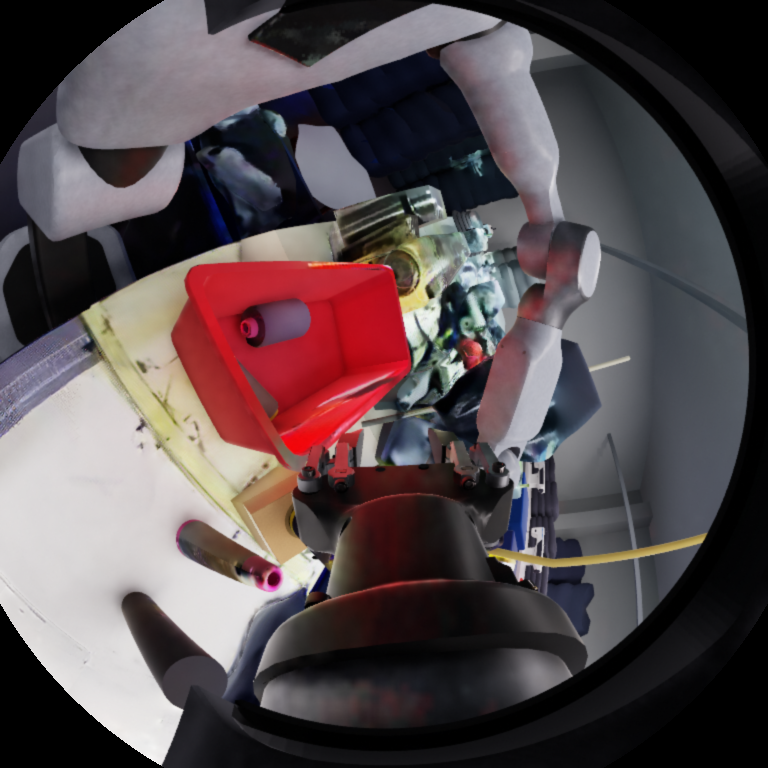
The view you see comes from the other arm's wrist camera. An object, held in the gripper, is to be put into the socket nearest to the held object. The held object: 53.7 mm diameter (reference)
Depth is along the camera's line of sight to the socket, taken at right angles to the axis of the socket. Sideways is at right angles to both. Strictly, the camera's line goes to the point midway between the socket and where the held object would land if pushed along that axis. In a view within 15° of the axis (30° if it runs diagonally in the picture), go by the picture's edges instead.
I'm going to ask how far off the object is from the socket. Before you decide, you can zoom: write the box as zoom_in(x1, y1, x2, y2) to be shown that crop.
zoom_in(280, 470, 380, 570)
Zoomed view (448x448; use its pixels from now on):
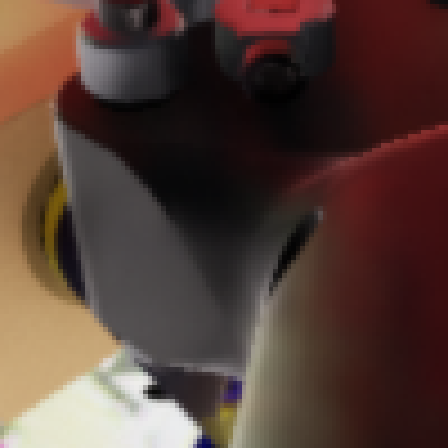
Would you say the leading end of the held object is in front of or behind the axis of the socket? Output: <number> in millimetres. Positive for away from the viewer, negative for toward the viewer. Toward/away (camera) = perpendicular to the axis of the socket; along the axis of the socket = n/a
0
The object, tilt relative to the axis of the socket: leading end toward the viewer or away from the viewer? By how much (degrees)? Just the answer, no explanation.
away, 10 deg
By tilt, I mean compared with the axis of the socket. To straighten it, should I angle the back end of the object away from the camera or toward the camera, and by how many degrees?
Away from the camera, 10 degrees
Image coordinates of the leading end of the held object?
[130, 224]
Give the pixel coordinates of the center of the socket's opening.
[121, 212]
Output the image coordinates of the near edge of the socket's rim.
[64, 164]
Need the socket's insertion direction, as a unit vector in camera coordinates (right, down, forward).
[-0.68, -0.07, 0.73]
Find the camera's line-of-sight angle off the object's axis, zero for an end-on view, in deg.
30 deg
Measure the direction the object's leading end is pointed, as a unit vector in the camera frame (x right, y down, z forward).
[-0.56, 0.02, 0.82]
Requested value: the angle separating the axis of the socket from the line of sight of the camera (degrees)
39 deg
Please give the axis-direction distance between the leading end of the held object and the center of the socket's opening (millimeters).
7 mm
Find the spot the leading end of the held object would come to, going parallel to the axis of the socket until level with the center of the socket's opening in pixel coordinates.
[119, 214]
